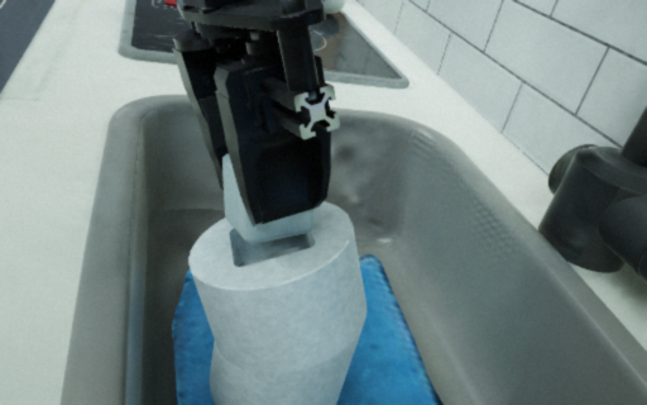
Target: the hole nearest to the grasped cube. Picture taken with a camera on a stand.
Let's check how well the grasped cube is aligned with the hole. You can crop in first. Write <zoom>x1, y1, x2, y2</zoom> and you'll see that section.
<zoom>220, 180, 360, 320</zoom>
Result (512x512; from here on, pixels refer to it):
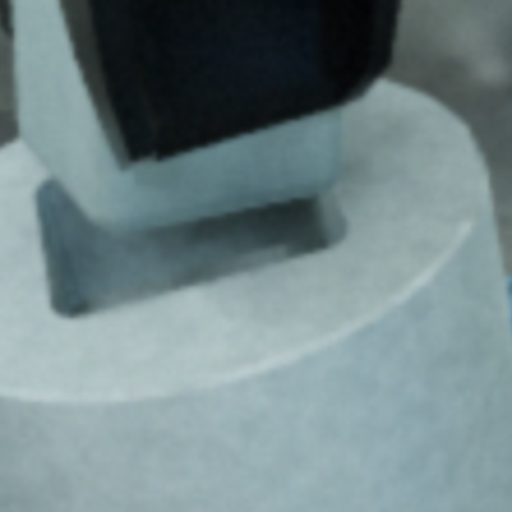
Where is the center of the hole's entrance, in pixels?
(184, 209)
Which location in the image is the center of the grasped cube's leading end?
(177, 168)
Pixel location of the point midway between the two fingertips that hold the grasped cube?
(193, 75)
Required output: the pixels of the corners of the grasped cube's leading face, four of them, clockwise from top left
(14, 142), (242, 102), (349, 195), (101, 245)
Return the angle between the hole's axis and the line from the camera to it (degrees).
61°
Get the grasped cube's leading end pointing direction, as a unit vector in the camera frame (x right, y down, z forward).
[-0.03, 0.92, 0.38]
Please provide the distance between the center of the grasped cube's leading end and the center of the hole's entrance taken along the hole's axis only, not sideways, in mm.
2.6 mm
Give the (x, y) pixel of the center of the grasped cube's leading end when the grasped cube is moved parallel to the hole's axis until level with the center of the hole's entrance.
(183, 191)
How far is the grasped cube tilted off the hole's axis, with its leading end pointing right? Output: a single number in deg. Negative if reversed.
-12
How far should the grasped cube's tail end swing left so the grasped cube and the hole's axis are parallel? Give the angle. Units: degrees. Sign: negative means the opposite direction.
12
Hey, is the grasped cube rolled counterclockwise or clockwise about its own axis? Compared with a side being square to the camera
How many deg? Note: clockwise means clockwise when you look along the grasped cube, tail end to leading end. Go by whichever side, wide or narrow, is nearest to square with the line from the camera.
Counterclockwise, 22°
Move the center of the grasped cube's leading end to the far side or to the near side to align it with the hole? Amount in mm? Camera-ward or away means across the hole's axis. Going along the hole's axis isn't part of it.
Near side, 3.6 mm
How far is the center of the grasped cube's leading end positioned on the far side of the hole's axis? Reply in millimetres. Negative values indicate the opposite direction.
3.6
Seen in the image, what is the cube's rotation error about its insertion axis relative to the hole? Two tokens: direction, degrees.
anticlockwise 15
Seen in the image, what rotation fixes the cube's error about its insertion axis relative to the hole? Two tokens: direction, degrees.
clockwise 15
